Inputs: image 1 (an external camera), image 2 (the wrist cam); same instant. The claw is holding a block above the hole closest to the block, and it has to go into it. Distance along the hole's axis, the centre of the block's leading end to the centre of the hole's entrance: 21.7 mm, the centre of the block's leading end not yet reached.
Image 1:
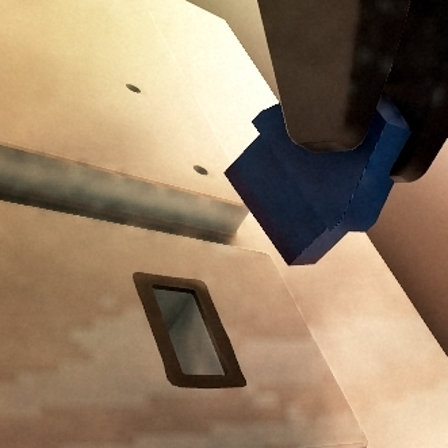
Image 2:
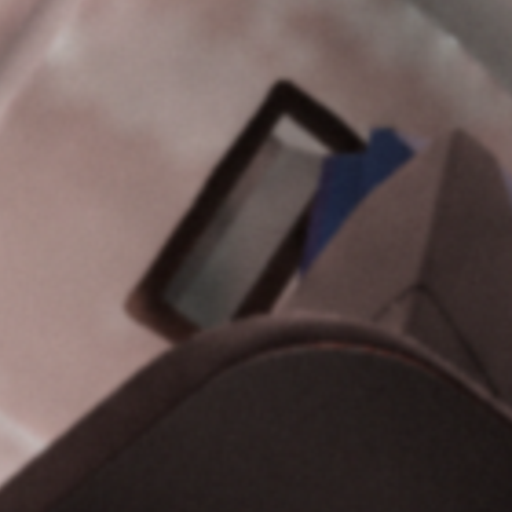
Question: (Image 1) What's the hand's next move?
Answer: Swing the block's rear end 9° to the left, pivoting on its leading end. Roll it 20° clockwise, as seen from its rear end. Shift the block 0.8 mm to the left and 3.8 mm nearer to the camera. Then guide it straight in.
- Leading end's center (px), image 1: x=269, y=219
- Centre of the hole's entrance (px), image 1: x=189, y=328
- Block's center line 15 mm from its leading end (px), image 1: x=334, y=153
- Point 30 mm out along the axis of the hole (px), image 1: x=287, y=183
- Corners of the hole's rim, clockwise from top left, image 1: x=150, y=283, x=195, y=289, x=230, y=375, x=182, y=374
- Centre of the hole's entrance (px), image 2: x=253, y=226
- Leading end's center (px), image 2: x=337, y=277
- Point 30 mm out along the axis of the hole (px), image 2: x=435, y=288
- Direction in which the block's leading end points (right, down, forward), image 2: [-0.54, 0.04, 0.84]
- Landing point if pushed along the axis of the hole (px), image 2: x=212, y=233
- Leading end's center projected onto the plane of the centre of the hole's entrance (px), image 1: x=202, y=318

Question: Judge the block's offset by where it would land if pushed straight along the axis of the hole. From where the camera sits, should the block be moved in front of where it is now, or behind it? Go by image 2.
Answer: behind

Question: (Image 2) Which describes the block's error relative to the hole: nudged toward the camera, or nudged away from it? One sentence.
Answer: It's nudged toward the camera.

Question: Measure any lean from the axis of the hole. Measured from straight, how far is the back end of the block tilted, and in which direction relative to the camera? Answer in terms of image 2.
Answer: 4°, toward the camera

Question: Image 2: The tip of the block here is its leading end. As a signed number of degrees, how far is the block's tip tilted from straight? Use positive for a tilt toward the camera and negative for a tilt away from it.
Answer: -4°
